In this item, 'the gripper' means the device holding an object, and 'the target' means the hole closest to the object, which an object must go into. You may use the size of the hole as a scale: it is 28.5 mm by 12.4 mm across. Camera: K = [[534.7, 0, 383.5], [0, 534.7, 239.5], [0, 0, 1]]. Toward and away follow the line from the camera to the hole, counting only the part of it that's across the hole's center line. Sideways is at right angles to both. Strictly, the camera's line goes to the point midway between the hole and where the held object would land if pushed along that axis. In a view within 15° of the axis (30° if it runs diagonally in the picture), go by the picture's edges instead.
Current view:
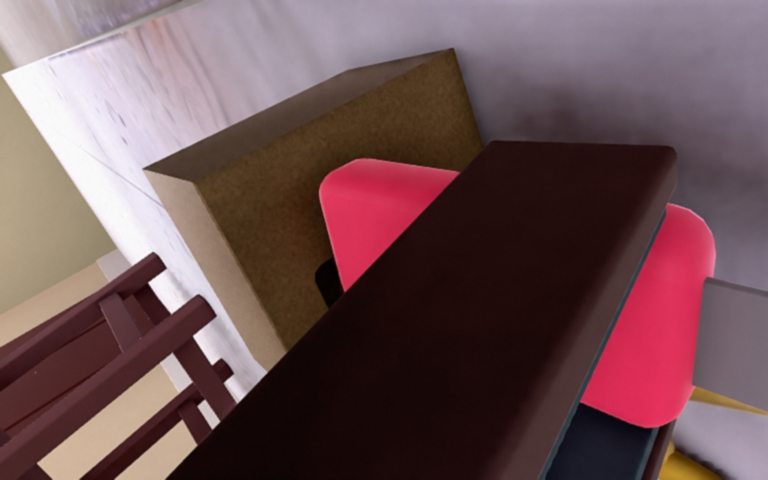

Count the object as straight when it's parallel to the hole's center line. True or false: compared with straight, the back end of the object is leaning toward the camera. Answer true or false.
false
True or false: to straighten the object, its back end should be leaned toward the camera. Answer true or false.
true
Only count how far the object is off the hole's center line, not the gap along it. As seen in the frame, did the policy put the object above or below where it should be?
Above
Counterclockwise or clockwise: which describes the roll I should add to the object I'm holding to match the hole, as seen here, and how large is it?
Counterclockwise, 6°.
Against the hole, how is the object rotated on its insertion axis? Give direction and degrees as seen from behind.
Clockwise 6°
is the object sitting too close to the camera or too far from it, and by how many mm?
too close to the camera, 20.3 mm
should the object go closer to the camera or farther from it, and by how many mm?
farther from the camera, 20.3 mm
